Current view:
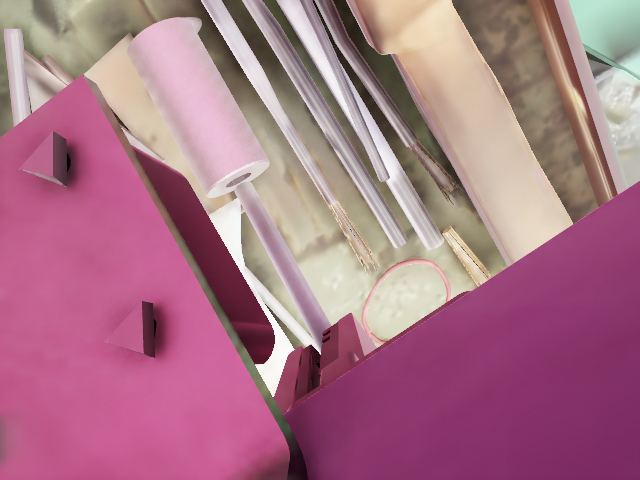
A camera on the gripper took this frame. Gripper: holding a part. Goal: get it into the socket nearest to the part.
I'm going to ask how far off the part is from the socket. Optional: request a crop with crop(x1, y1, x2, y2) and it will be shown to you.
crop(190, 150, 320, 280)
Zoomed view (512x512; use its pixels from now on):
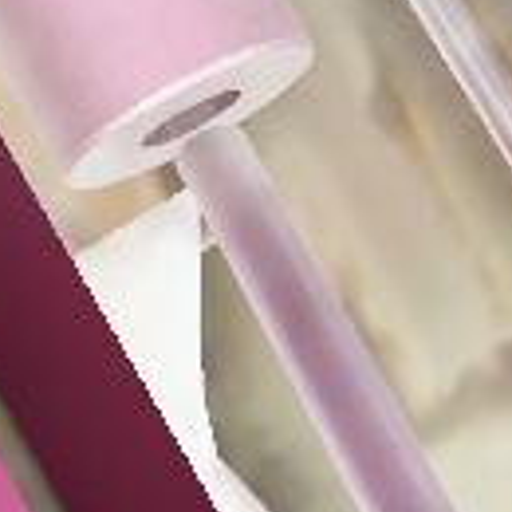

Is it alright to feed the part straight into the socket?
No. Tilt the part's back end 23° to the far side, pivoting on its leading end. Shift the part 1.0 mm to the far side. Then guide it straight in.

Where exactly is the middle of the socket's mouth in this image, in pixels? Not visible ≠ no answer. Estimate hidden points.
[191, 118]

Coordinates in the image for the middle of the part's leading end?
[210, 149]

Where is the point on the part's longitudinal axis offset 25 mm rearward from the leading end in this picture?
[384, 460]

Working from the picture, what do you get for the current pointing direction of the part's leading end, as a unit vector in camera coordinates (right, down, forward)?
[-0.46, -0.77, 0.44]

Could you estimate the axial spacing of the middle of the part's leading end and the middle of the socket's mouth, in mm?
2.5 mm

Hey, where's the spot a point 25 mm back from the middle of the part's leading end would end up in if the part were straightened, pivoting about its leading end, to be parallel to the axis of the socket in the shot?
[403, 494]

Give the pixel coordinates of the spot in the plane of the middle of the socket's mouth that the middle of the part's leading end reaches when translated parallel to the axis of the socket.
[190, 115]
